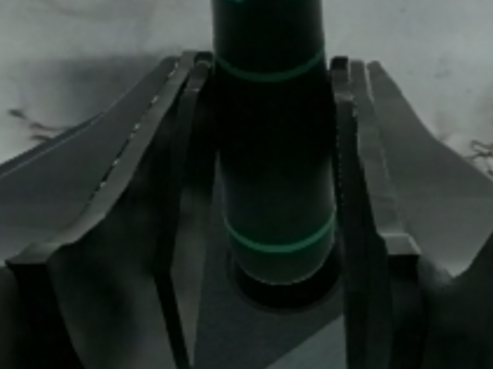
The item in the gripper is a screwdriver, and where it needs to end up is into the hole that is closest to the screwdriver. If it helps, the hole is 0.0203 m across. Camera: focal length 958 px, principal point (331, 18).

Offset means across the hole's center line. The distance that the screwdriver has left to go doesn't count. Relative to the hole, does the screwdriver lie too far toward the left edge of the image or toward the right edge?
It lies too far toward the left edge.

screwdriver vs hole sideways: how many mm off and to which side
1 mm, left

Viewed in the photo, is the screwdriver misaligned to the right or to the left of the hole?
Left

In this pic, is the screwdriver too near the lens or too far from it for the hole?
Too near
